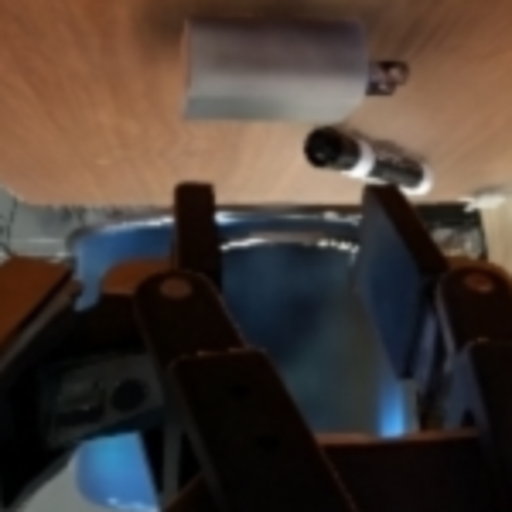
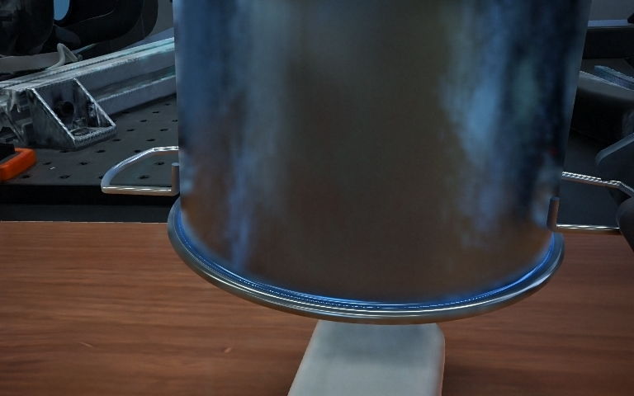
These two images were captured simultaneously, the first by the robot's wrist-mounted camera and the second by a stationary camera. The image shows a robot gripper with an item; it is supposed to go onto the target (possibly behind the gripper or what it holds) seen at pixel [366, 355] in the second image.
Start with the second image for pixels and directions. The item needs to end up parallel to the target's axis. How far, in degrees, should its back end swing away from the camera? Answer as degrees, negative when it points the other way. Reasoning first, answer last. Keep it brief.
Leading end at (362, 224)
50 mm back along its center line: (374, 26)
If it were straight, that would be at (356, 25)
The difference has a component of 0.5 px towards the camera
At about 0.67 px/mm, that's 0.5 / 0.67 = 0.7 mm
Its back end leans asin(0.7 / 50) = 1° that way, so its leading end points away from the camera
=> +1

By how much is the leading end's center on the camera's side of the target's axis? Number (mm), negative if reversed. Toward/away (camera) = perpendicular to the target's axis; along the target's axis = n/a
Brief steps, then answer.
The second image: leading end at (362, 224), target at (366, 355)
The first image: leading end at (246, 239), target at (269, 112)
Let g be the gap along the axis, d the offset away from the second image's camera, and s the offset to the right in the second image
s ≈ 0.1 mm
In the second image it looks 32.8 mm out along the axis: 0.83 g + 0.56 d = 32.8
In the first image it looks -6.8 mm across the axis (right is positive): -1.0 d - 0.01 s = -6.8
Solving: g = 34.9 mm, d = 6.8 mm
=> -6.8

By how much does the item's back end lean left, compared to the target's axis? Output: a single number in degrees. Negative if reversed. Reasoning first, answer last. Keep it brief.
Leading end at (362, 224)
50 mm back along its center line: (374, 26)
If it were straight, that would be at (356, 25)
The difference has a component of 18.2 px right
At about 4.36 px/mm, that's 18.2 / 4.36 = 4.2 mm
Its back end leans asin(4.2 / 50) = 5° that way, so its leading end points left
=> -5
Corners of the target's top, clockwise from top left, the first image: (186, 97), (367, 100), (340, 124), (179, 123)
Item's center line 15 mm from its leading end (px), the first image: (247, 295)
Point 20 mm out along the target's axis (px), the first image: (270, 184)
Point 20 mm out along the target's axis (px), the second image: (364, 288)
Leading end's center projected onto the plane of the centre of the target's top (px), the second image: (366, 341)
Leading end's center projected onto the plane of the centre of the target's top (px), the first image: (244, 112)
